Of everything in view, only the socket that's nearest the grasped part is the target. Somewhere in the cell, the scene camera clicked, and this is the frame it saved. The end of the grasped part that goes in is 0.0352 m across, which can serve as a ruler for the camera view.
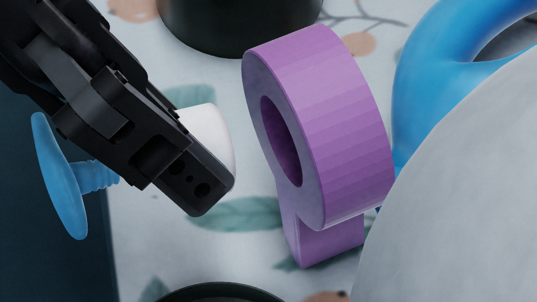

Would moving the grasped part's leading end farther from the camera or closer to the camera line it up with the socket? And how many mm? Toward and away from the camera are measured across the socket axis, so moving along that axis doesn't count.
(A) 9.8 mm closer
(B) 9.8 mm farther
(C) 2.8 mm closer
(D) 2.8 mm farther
A
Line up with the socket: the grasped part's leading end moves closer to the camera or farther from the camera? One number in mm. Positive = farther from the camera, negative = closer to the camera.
-9.8
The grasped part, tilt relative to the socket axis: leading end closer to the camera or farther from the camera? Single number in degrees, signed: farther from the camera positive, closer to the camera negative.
6.7
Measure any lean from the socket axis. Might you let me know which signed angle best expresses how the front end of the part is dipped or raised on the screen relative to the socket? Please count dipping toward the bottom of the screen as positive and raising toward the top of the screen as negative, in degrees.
+8.6°
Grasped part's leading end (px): (219, 147)
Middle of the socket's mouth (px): (281, 141)
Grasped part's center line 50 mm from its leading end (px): (94, 175)
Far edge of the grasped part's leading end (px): (206, 152)
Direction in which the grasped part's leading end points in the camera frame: [0.92, -0.21, 0.33]
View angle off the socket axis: 76.8 degrees
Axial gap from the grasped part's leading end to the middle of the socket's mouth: 21.1 mm
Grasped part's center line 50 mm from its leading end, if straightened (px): (98, 196)
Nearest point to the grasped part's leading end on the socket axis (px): (230, 161)
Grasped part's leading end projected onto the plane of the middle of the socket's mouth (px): (269, 127)
